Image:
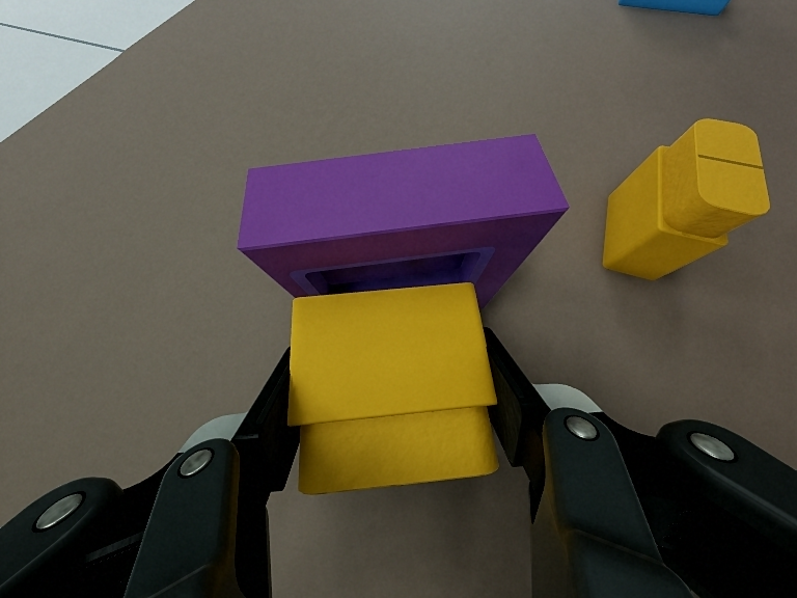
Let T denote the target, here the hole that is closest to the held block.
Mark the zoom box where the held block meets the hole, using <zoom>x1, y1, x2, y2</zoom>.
<zoom>110, 168, 540, 598</zoom>
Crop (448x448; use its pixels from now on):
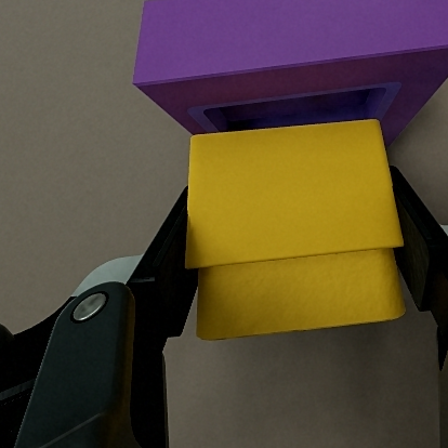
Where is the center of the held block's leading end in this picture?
[287, 142]
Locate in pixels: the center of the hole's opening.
[297, 118]
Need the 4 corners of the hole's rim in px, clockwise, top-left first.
[200, 109], [388, 86], [369, 124], [228, 142]
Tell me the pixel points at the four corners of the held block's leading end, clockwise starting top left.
[187, 134], [381, 117], [360, 148], [217, 161]
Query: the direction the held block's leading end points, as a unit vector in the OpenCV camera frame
[-0.10, -0.93, 0.36]
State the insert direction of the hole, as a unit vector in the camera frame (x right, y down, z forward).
[-0.12, -0.92, 0.37]
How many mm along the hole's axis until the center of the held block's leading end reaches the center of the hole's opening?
9.5 mm
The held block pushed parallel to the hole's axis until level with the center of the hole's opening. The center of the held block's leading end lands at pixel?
[285, 119]
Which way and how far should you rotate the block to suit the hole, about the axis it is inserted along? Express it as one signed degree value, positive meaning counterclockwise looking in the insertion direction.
+2°
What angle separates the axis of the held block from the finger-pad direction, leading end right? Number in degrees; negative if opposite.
-1
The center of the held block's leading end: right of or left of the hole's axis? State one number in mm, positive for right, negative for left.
-4.6
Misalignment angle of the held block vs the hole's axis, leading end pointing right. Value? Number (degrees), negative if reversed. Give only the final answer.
+1
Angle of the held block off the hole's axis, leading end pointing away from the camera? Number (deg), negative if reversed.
0
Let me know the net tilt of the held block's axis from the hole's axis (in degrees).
1°
